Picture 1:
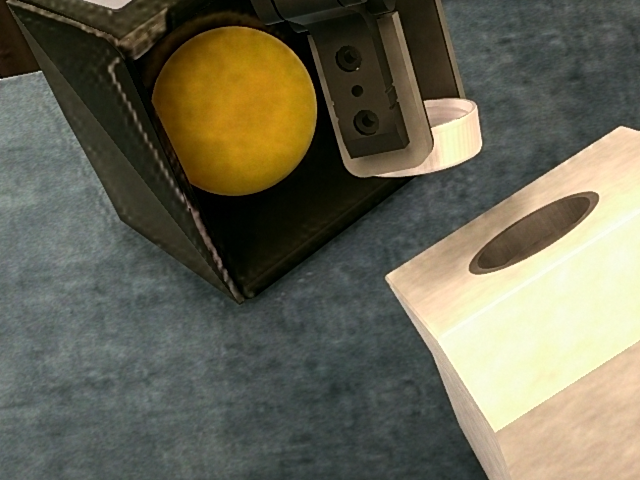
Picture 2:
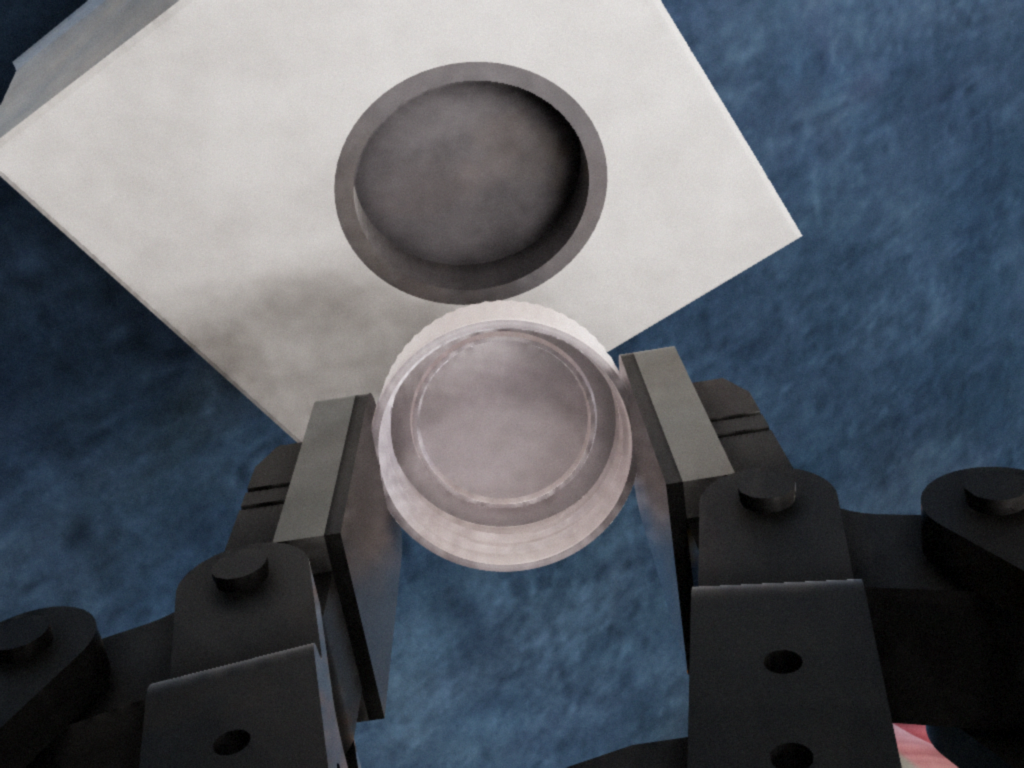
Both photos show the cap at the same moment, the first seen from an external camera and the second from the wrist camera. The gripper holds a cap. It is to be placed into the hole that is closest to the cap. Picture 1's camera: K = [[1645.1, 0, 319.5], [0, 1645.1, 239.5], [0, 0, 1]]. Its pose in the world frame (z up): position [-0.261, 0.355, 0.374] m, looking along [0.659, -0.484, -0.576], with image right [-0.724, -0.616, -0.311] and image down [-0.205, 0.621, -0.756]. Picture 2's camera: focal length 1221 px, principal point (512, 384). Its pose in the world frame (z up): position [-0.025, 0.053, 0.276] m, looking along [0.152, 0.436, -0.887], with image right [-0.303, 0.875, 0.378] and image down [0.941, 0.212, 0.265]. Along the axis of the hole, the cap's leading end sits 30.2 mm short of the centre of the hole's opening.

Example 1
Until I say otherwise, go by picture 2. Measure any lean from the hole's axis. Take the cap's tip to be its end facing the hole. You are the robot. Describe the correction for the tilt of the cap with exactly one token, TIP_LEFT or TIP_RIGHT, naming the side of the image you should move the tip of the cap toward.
TIP_LEFT
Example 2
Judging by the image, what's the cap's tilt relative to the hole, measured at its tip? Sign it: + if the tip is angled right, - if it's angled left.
2°
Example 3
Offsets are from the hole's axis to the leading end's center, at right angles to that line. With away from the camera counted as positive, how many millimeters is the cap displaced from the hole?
16.1 mm
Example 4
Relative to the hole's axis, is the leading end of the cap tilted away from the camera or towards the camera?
away
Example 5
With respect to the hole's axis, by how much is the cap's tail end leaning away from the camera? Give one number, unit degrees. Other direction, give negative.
-21
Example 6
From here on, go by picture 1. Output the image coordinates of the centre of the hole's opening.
(533, 232)
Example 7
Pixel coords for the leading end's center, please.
(421, 158)
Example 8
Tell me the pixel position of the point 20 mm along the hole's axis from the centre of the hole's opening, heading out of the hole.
(493, 166)
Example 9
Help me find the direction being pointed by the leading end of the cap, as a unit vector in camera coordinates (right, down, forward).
[0.19, 0.94, 0.29]
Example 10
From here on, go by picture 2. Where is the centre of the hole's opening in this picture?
(472, 191)
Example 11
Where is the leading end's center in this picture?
(503, 417)
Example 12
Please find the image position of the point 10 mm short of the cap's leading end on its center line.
(505, 445)
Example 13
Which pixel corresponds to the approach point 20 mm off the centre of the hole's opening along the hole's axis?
(488, 269)
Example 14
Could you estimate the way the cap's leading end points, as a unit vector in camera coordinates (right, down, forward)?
[-0.03, -0.31, 0.95]
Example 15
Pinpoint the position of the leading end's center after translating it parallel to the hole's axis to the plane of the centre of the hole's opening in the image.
(479, 287)
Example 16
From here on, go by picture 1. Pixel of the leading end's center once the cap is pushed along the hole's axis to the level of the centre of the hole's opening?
(480, 256)
